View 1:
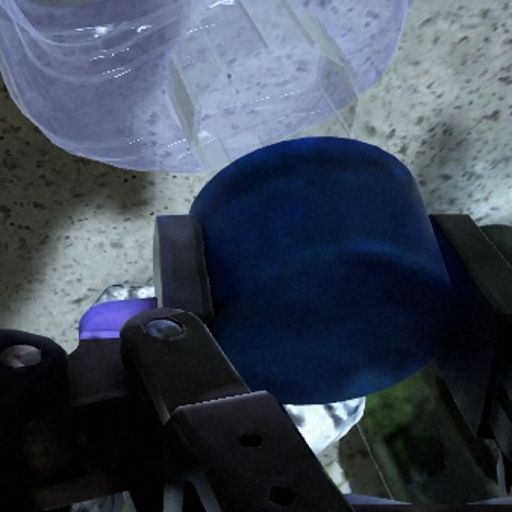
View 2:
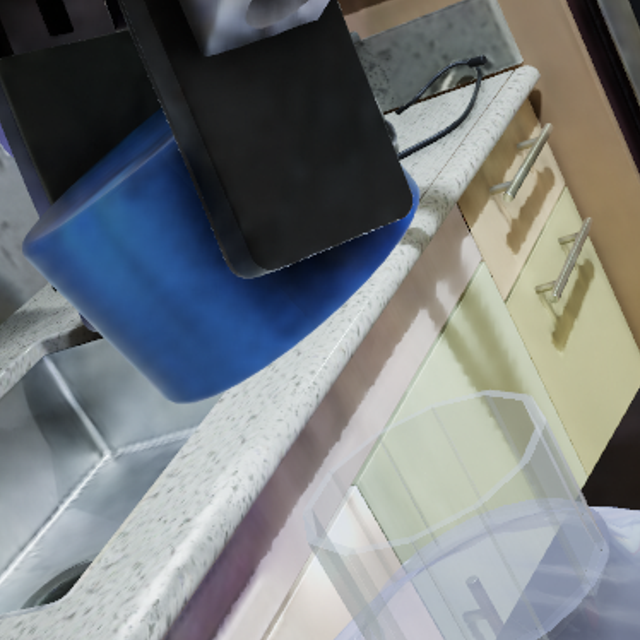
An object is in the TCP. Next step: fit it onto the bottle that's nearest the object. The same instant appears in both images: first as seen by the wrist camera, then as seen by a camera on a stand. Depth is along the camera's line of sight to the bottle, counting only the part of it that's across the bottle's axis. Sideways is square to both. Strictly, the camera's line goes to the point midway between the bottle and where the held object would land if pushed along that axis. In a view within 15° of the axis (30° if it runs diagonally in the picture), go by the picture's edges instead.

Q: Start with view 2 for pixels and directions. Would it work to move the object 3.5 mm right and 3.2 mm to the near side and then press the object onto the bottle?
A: Not yet. Tilt the object's tail end 13° right, pivoting on its leading end. Then make that move, and push it straight on.
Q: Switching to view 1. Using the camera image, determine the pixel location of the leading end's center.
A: x=300, y=218
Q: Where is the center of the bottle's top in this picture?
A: x=277, y=124
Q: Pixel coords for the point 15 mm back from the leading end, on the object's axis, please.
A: x=314, y=284
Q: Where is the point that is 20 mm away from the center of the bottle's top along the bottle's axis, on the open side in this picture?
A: x=309, y=181
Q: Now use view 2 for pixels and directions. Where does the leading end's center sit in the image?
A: x=296, y=293
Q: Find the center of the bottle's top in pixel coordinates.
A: x=422, y=467
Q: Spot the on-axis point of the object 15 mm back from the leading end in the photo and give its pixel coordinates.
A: x=217, y=205
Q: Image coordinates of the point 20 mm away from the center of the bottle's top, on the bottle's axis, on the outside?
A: x=356, y=344
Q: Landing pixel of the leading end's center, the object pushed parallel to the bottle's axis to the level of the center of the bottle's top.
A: x=394, y=471
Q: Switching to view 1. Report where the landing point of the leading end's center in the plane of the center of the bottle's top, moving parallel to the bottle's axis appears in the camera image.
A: x=255, y=133
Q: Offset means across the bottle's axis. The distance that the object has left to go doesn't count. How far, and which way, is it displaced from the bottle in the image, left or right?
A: 4.7 mm left
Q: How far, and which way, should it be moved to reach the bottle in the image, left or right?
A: 4.7 mm right
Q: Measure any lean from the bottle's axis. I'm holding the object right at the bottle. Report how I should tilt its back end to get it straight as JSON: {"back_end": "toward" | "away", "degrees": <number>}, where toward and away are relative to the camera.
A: {"back_end": "toward", "degrees": 6}
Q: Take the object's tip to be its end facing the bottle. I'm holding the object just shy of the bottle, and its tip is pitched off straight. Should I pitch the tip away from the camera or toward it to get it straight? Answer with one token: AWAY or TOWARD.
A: AWAY
